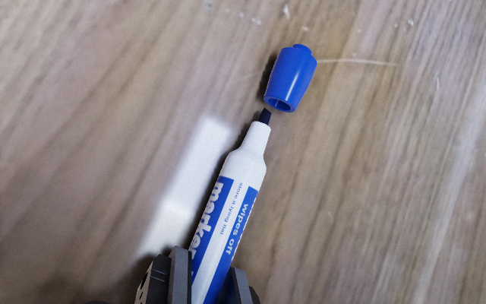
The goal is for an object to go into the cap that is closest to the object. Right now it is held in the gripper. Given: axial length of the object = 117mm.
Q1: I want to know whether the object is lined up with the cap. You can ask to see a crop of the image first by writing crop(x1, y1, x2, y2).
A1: crop(230, 50, 350, 170)
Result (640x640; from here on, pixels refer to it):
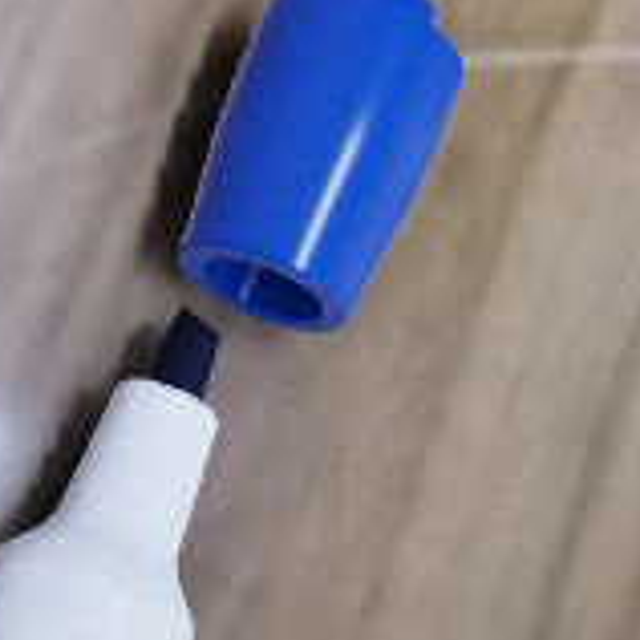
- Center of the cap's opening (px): (261, 291)
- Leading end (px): (197, 306)
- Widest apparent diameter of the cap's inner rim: 129 px
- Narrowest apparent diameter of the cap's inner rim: 42 px
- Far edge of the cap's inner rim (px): (253, 309)
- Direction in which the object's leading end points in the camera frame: [0.37, -0.91, 0.20]
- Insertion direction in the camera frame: [0.38, -0.91, 0.18]
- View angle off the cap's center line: 71 degrees
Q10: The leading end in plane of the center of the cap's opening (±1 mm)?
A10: No
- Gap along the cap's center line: 2.9 mm
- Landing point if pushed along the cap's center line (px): (210, 275)
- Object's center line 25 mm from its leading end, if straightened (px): (81, 579)
